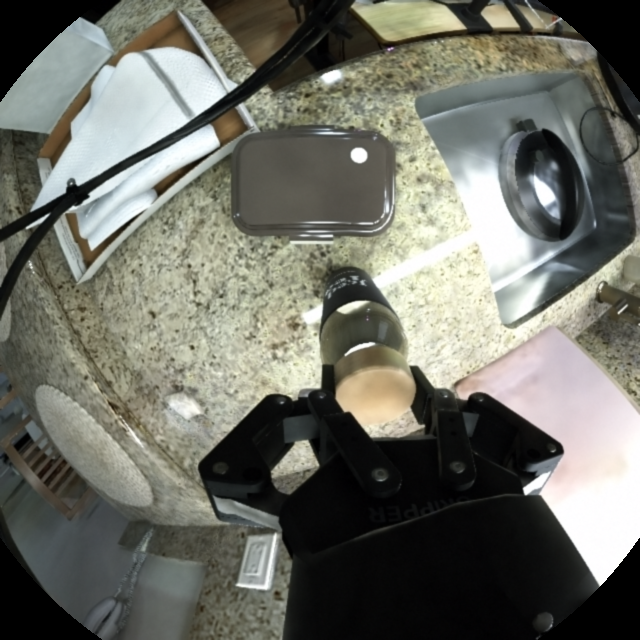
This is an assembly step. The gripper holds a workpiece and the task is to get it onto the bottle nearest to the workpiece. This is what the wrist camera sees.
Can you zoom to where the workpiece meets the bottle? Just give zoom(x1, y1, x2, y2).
zoom(270, 290, 400, 420)
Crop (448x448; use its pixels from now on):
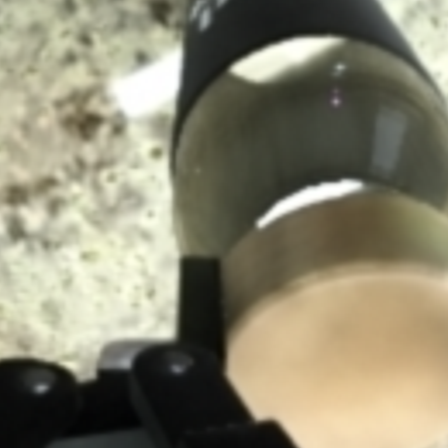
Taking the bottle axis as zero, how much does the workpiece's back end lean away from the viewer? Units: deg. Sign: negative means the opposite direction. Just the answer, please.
+9
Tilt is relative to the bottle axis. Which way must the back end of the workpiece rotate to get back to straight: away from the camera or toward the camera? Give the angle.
Toward the camera, 9°
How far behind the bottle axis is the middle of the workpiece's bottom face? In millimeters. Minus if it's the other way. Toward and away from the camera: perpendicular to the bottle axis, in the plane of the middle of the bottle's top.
+0.5
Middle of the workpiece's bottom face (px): (346, 297)
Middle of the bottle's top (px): (343, 281)
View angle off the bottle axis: 32 degrees
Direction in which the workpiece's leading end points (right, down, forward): [0.03, -0.49, 0.87]
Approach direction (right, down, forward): [0.04, -0.35, 0.94]
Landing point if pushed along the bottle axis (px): (343, 283)
